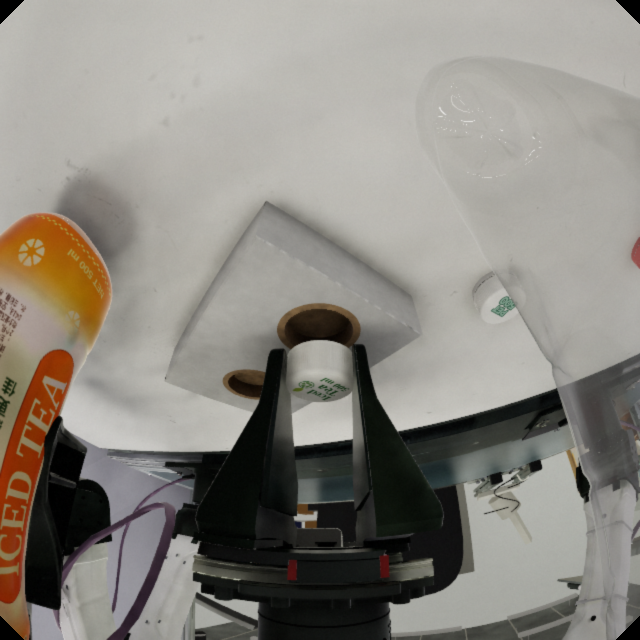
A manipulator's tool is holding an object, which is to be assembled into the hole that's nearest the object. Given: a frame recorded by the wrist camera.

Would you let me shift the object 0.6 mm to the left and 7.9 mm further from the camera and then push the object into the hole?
No. That move goes the wrong way. Move the object 0.6 mm to the left and 7.9 mm nearer to the camera. Then push it straight in.
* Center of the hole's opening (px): (318, 332)
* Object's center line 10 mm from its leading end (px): (320, 378)
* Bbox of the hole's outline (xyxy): [284, 309, 353, 352]
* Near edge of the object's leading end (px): (320, 339)
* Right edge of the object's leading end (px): (353, 359)
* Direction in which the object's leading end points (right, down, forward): [0.00, -0.76, 0.65]
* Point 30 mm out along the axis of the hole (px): (319, 390)
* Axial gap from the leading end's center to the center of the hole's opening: 9.6 mm
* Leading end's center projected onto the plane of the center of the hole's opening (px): (320, 342)
